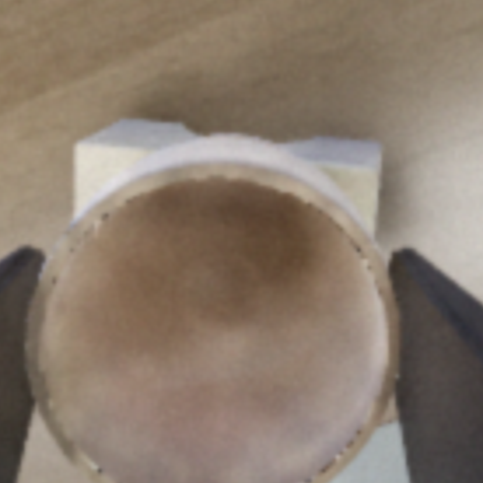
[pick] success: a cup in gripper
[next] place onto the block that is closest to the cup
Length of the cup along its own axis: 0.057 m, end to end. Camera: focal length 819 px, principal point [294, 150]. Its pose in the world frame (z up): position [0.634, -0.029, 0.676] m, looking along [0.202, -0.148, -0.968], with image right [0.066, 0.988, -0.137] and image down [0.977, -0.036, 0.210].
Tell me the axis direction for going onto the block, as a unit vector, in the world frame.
[0.00, 0.00, -1.00]
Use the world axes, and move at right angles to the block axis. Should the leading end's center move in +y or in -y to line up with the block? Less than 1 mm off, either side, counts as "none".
-y
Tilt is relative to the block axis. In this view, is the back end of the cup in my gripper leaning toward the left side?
No
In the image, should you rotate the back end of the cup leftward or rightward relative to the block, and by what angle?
Leftward, 11°
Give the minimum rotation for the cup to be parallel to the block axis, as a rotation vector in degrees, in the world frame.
[11, 4, 0]
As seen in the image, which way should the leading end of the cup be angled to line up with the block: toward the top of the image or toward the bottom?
top
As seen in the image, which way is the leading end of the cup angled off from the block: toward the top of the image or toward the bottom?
bottom
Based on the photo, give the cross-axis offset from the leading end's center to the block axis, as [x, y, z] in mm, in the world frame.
[-1.0, -2.9, 0.0]
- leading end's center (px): [227, 240]
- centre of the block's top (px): [219, 226]
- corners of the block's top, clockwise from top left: [73, 141], [379, 169], [366, 312], [73, 279]
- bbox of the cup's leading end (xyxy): [120, 133, 334, 342]
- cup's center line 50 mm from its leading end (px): [218, 328]
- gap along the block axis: 6 mm
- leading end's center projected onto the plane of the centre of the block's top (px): [234, 230]
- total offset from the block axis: 3 mm
